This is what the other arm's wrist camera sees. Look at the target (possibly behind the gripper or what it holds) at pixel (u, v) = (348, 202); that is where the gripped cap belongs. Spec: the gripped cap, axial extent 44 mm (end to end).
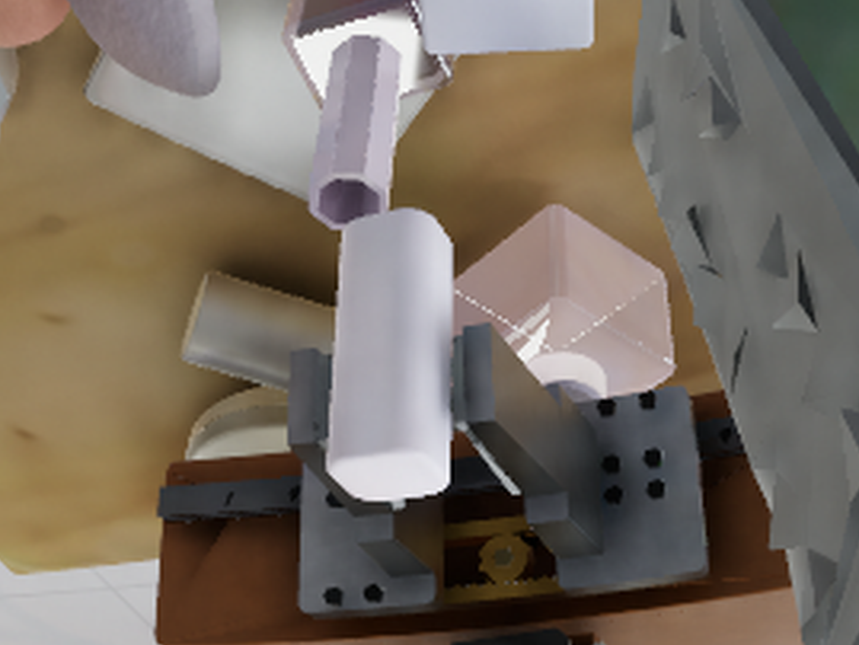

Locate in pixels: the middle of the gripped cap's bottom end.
(397, 239)
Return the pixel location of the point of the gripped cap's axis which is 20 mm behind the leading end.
(393, 343)
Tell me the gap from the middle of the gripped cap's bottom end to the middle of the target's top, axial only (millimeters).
9.1
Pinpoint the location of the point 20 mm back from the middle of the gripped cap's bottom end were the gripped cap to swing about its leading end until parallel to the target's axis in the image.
(388, 328)
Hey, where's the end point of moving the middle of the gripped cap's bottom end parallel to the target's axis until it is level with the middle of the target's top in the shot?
(400, 201)
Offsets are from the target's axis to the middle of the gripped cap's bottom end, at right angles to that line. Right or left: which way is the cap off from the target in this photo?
It's off to the right.
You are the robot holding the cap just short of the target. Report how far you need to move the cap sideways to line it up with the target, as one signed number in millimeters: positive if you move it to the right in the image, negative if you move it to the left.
-8.9 mm
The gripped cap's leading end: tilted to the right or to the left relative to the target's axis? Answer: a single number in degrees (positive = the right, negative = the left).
-3
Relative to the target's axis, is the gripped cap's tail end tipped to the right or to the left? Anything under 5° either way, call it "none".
none
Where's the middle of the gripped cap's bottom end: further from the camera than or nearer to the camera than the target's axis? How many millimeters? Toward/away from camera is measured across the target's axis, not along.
1.6 mm nearer
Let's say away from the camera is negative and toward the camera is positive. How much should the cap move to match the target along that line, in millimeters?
-1.6 mm
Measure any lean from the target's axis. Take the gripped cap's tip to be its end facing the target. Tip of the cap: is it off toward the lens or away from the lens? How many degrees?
Toward the lens, 11°
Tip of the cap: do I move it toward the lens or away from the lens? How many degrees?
Away from the lens, 11°
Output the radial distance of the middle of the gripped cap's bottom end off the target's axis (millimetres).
9.0
